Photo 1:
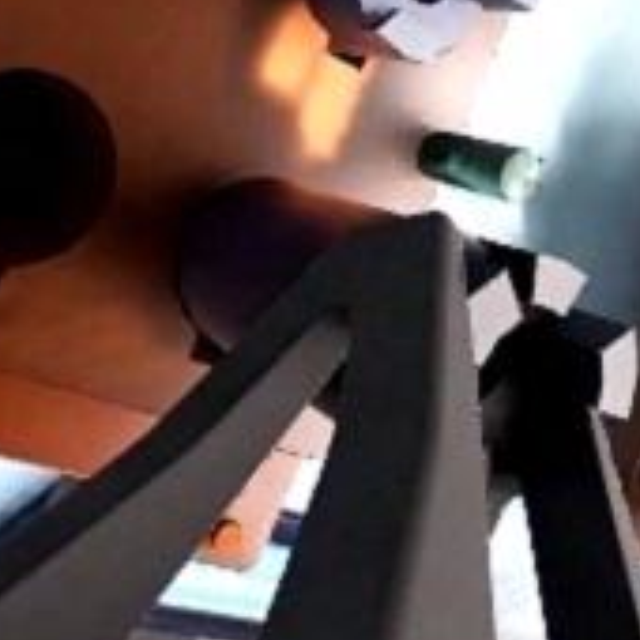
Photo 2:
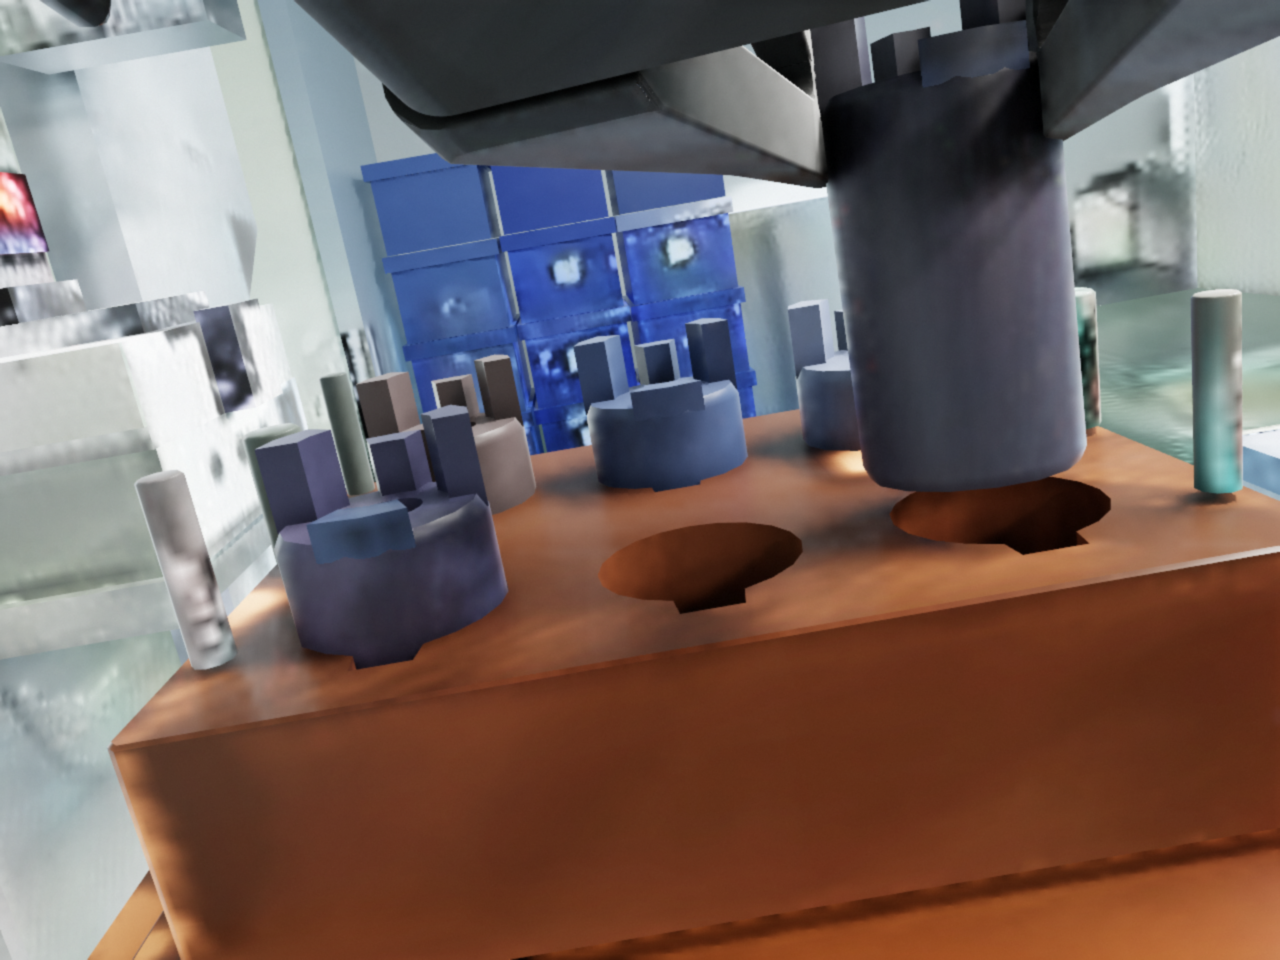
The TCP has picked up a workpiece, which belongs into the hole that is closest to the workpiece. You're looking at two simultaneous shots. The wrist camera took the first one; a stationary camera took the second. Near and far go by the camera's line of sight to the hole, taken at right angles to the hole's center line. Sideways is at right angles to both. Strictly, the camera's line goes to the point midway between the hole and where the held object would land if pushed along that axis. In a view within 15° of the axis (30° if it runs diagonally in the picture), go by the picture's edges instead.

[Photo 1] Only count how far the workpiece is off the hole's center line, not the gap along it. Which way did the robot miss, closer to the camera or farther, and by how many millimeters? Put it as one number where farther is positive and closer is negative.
-3.5 mm

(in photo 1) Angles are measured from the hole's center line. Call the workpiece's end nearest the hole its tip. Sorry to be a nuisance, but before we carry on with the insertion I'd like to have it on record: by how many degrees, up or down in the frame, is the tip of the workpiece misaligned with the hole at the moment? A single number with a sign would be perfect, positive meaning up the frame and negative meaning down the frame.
-2°

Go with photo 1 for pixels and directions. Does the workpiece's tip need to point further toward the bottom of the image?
No

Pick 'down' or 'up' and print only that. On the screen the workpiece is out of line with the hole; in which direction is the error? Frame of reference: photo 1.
up
